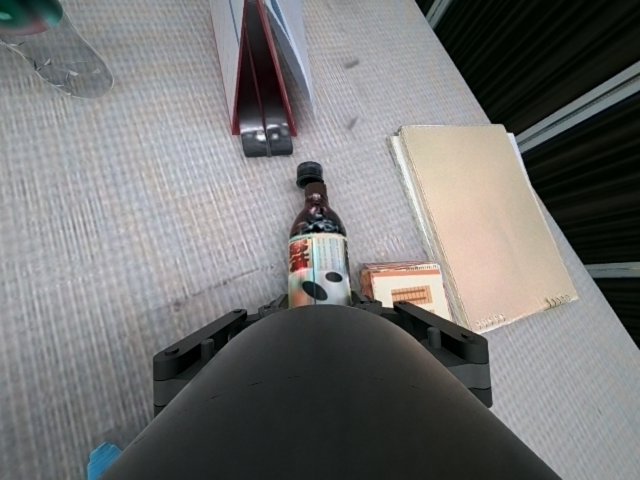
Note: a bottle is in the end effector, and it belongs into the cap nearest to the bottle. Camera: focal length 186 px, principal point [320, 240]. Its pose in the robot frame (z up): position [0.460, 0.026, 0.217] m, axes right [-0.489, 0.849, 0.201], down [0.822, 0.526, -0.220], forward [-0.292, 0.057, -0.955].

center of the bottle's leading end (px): [315, 187]
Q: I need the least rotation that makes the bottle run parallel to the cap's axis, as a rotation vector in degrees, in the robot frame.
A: [0, 0, 0]
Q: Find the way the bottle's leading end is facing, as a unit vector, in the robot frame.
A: [-0.84, -0.54, -0.01]
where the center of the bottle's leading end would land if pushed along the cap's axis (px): [315, 183]
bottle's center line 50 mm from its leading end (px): [317, 231]
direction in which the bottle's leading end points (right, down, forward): [-0.04, -0.97, 0.22]
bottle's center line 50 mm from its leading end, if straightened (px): [317, 231]
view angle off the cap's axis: 59.9°
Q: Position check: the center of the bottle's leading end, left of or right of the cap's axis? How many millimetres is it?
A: right, 6.0 mm
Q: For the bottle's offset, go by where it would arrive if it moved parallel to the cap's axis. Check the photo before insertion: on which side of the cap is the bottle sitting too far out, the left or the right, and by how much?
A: The right, 6.0 mm
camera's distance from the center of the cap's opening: 21.7 cm
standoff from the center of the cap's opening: 5.7 mm
